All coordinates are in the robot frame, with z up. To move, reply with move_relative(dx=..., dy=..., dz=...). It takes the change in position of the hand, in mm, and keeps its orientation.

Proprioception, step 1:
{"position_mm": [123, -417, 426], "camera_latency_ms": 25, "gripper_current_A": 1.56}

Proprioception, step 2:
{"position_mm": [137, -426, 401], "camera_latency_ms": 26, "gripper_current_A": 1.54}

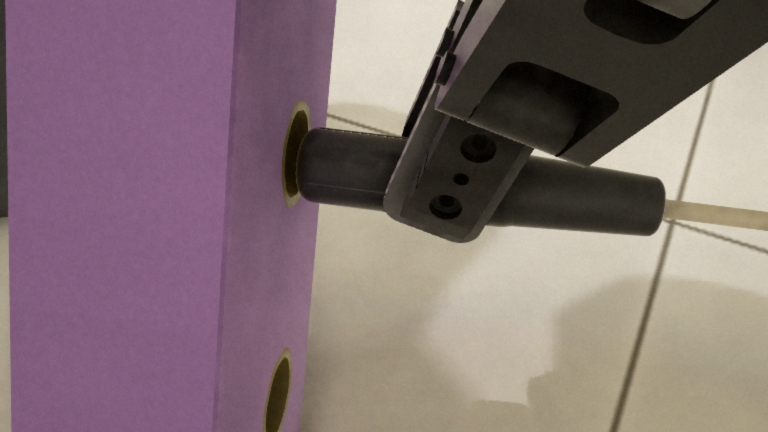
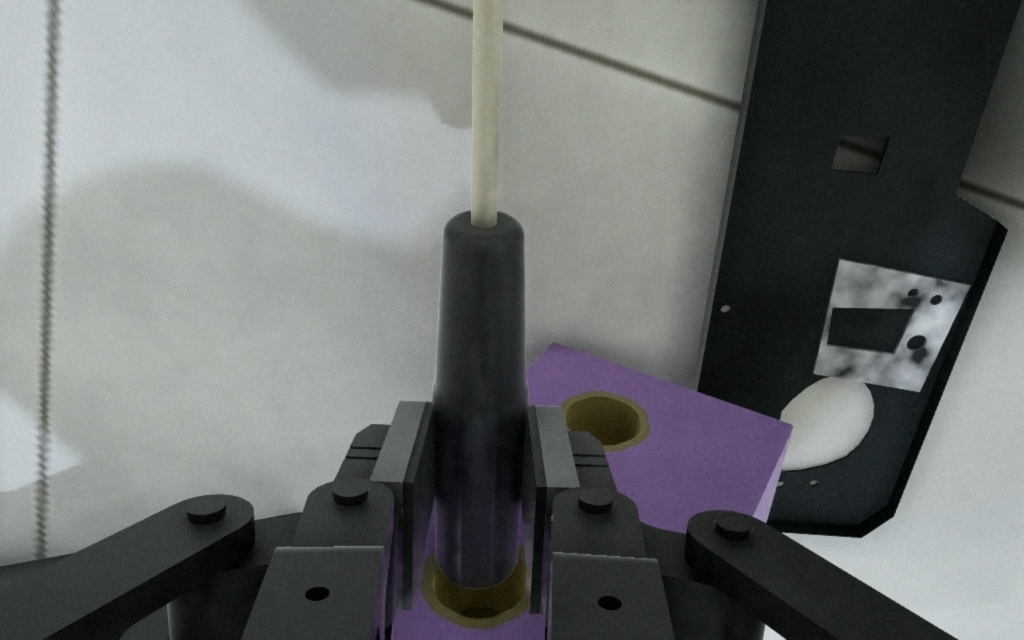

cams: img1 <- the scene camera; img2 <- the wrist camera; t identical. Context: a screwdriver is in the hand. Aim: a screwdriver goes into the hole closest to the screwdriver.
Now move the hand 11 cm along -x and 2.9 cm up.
move_relative(dx=-110, dy=0, dz=29)
